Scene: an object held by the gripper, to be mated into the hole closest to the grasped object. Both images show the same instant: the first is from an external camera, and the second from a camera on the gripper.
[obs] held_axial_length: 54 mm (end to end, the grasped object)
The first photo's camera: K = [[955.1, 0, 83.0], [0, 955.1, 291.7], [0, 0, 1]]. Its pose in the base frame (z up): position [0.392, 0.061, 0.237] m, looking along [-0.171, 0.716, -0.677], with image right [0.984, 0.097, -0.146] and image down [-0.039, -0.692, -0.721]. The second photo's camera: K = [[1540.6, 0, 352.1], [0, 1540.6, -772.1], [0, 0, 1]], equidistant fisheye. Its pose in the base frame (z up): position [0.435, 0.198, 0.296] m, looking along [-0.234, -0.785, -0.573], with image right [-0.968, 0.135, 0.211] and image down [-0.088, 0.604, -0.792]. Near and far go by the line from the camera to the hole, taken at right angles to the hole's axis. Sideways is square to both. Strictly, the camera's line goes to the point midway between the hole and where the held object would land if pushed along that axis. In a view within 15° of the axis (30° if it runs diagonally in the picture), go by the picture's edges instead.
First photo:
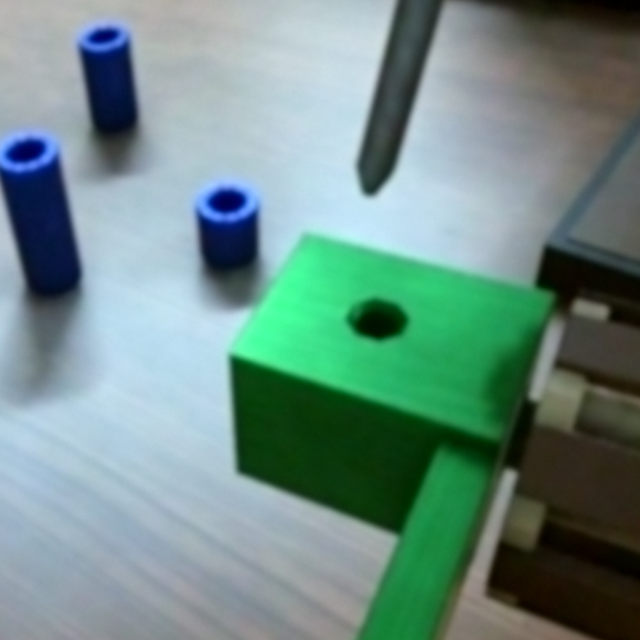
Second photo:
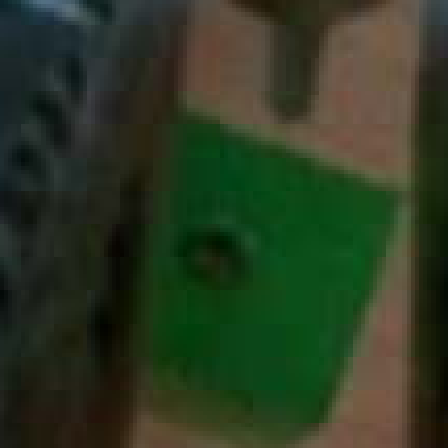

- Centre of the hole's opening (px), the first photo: [377, 319]
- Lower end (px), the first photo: [368, 194]
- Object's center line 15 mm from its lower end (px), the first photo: [397, 85]
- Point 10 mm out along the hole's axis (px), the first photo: [381, 265]
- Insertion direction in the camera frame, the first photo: [0.15, 0.72, 0.68]
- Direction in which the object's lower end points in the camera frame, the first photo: [0.02, 0.67, 0.74]
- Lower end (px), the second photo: [289, 117]
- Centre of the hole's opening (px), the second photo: [217, 251]
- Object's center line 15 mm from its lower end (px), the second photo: [296, 45]
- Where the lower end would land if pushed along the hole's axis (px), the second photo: [242, 202]
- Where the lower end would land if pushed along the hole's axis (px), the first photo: [357, 348]

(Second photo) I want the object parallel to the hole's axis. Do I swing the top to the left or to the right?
Right

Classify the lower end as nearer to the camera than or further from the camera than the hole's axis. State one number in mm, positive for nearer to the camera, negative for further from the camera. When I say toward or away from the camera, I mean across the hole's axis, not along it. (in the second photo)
-6.2

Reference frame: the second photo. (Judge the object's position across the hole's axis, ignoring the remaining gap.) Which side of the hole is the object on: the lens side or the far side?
the far side

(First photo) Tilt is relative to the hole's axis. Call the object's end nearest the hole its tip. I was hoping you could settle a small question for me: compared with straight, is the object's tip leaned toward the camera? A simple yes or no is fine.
No
